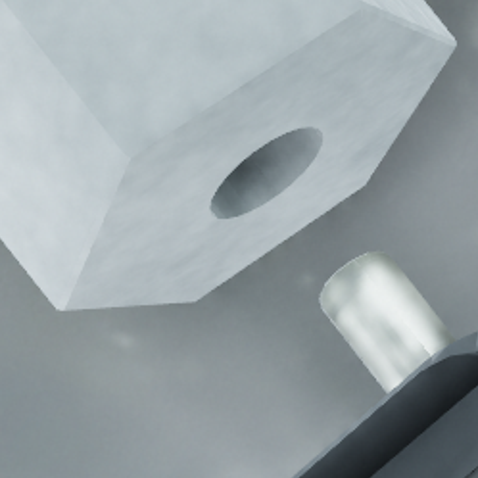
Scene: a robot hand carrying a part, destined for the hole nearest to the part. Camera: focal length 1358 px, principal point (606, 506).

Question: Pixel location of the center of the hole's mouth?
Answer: (267, 173)
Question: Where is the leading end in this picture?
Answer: (350, 274)
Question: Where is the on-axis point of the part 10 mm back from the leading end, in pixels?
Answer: (397, 335)
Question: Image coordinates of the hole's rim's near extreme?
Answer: (251, 153)
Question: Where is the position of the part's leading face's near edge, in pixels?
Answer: (341, 263)
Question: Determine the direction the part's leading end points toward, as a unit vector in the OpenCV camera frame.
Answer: [-0.61, -0.78, 0.08]
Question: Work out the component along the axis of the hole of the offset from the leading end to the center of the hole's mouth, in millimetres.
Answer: 15 mm
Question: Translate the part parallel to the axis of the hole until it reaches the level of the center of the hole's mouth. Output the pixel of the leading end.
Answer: (278, 183)
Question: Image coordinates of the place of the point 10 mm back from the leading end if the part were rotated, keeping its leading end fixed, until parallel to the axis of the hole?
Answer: (398, 335)
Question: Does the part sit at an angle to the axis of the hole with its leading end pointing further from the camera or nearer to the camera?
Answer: further
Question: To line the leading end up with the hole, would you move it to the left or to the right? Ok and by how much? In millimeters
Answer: 0 mm
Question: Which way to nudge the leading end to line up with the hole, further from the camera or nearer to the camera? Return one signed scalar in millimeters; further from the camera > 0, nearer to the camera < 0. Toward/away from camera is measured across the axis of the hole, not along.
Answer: -5
